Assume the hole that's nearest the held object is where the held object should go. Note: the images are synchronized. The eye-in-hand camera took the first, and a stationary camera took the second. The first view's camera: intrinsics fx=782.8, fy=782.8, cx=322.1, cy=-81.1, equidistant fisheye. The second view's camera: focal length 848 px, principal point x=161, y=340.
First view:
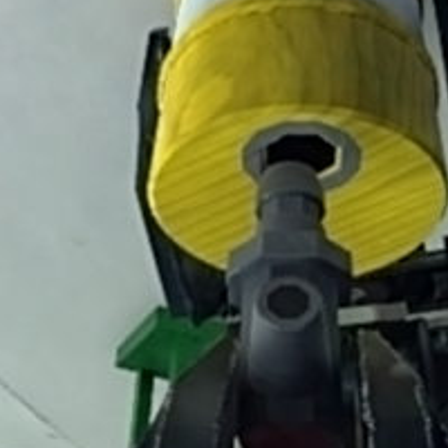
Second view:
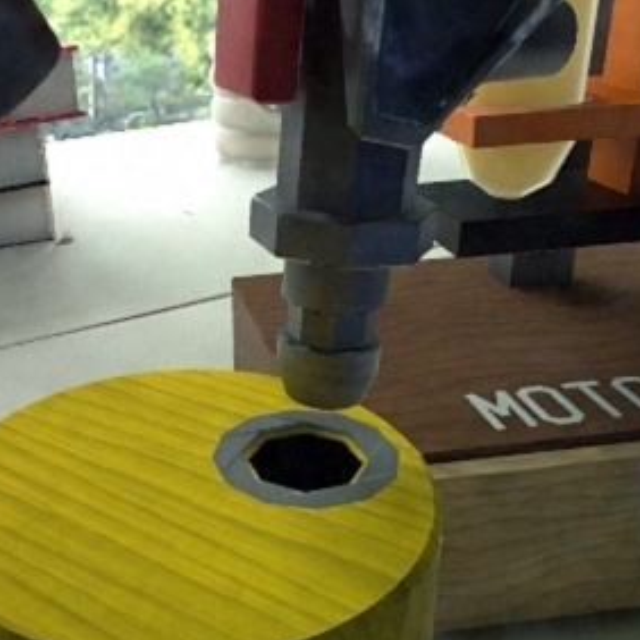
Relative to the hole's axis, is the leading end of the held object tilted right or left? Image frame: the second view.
Left
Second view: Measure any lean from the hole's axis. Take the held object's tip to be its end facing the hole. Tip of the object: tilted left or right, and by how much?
Left by 4°
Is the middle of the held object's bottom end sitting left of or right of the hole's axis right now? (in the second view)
Right
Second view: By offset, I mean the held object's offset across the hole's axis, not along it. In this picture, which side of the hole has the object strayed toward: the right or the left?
It has strayed toward the right.
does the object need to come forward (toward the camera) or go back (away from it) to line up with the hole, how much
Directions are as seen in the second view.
forward, 3.1 mm
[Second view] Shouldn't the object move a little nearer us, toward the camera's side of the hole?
Yes
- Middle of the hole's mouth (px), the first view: x=301, y=159
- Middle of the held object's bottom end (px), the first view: x=290, y=178
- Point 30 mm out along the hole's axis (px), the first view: x=303, y=302
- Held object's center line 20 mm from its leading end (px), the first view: x=290, y=271
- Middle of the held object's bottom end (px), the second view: x=323, y=393
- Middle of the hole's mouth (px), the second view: x=305, y=454
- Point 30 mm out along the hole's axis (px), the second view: x=309, y=217
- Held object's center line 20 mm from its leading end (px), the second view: x=340, y=234
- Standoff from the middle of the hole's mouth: 6.9 mm
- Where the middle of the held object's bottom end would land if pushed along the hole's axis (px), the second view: x=322, y=442
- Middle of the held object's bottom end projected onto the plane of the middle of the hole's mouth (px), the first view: x=290, y=148
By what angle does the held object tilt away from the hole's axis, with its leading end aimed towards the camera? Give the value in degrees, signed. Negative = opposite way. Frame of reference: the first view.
-5
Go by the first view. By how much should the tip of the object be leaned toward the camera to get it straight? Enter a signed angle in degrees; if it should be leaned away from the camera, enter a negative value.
5°
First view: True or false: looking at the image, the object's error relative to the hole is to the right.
False
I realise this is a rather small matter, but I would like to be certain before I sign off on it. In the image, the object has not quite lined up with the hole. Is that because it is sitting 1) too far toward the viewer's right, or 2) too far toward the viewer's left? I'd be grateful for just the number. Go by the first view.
2
